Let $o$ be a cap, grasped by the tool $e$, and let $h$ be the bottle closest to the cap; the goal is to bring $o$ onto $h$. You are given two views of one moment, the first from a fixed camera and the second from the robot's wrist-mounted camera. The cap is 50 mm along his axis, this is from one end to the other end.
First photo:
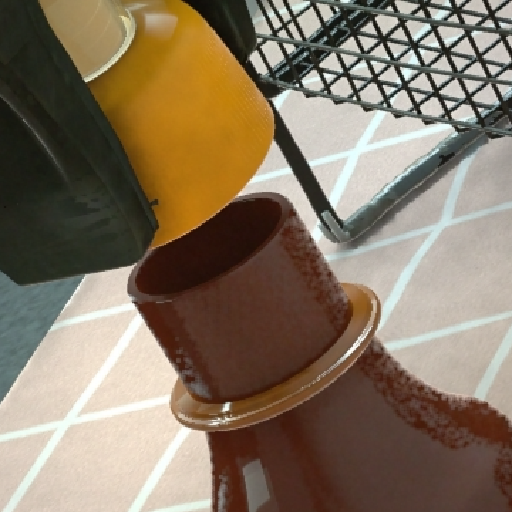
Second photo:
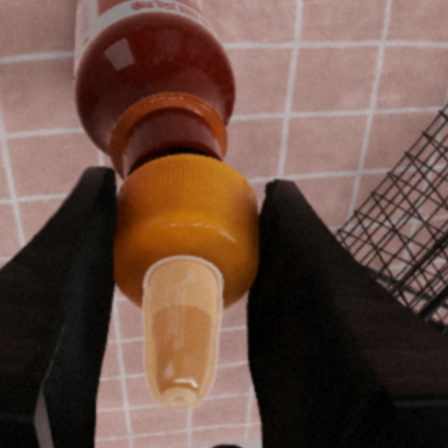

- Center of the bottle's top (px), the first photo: (208, 245)
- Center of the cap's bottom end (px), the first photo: (167, 175)
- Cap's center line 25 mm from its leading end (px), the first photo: (73, 31)
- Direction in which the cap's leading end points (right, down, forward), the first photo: [0.48, 0.71, 0.52]
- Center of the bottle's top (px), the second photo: (177, 185)
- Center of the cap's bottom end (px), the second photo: (186, 212)
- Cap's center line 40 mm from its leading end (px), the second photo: (185, 358)
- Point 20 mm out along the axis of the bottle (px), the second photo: (190, 237)
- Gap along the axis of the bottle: 11.2 mm
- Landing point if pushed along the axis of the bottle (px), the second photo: (179, 184)
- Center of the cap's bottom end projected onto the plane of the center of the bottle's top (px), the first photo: (207, 244)
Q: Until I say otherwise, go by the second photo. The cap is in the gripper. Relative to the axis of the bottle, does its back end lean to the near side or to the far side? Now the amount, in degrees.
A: Far side, 1.2°
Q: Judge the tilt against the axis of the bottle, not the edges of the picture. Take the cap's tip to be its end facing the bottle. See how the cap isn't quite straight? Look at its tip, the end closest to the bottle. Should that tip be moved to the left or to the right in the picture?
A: Left
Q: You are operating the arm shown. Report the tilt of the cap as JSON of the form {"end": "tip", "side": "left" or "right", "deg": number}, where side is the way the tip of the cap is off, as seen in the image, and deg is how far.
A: {"end": "tip", "side": "right", "deg": 9.3}
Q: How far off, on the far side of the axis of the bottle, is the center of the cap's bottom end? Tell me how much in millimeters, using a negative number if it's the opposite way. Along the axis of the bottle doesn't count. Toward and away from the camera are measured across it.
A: -0.2
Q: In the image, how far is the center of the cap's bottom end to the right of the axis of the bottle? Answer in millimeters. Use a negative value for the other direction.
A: 0.5
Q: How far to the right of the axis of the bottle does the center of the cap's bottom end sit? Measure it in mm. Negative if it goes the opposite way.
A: 0.5
